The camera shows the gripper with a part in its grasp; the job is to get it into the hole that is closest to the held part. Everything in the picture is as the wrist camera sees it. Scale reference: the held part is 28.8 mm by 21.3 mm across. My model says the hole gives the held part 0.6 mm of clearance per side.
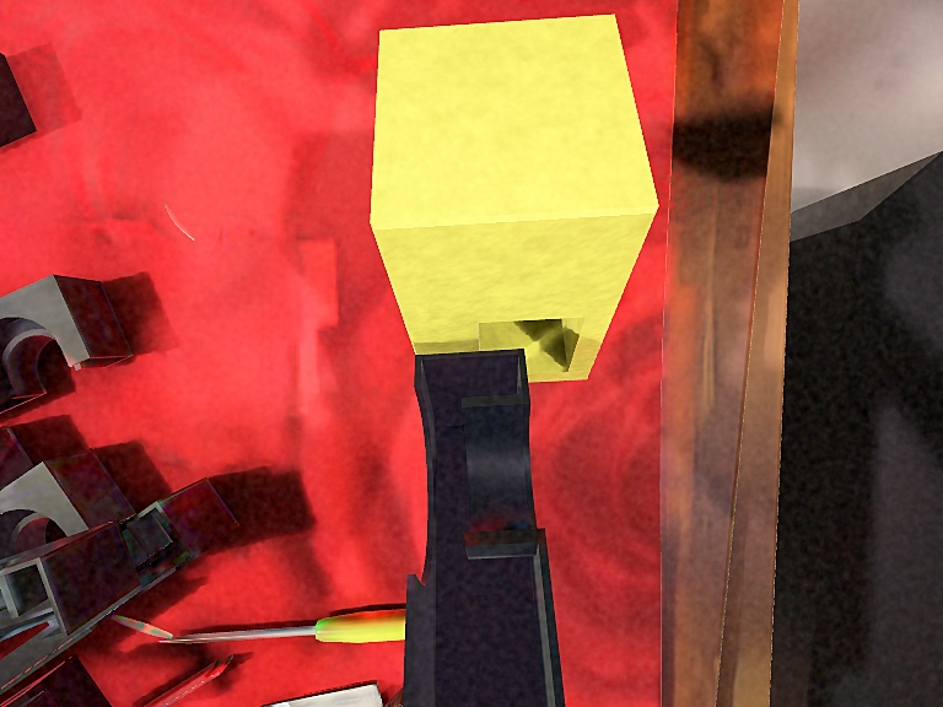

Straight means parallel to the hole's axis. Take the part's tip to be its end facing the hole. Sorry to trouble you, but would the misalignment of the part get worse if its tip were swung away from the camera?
Yes
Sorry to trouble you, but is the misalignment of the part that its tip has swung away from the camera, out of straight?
Yes
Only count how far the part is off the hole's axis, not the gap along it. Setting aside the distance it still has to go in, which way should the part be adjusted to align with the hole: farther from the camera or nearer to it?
Farther
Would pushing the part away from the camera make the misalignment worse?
No
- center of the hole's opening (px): (527, 350)
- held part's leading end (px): (473, 390)
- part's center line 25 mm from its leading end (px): (478, 503)
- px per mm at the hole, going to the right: 4.3
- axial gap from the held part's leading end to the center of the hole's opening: 11.3 mm
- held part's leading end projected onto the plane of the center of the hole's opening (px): (471, 343)
